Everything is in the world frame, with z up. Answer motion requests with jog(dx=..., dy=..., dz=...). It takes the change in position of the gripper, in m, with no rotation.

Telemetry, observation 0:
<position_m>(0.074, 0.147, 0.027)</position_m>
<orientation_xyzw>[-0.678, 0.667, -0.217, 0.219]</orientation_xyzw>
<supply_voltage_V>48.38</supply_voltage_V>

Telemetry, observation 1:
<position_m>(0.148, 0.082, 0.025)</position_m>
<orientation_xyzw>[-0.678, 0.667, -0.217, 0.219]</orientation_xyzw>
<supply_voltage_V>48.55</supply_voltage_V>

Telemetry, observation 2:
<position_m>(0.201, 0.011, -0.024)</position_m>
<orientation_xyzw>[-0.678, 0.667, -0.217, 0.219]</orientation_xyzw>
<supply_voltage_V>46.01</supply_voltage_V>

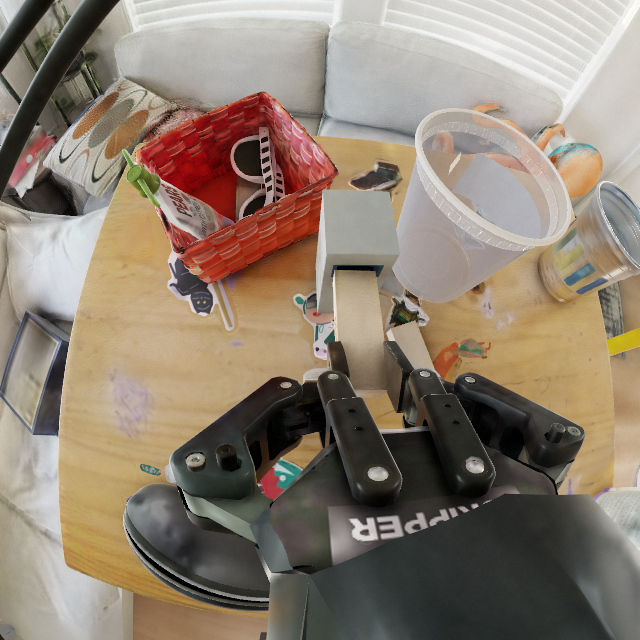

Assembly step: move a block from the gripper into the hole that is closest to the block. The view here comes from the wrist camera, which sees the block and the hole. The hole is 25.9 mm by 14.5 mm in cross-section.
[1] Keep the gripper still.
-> jog(dx=0.000, dy=0.000, dz=0.000)
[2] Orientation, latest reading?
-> [-0.678, 0.667, -0.217, 0.219]
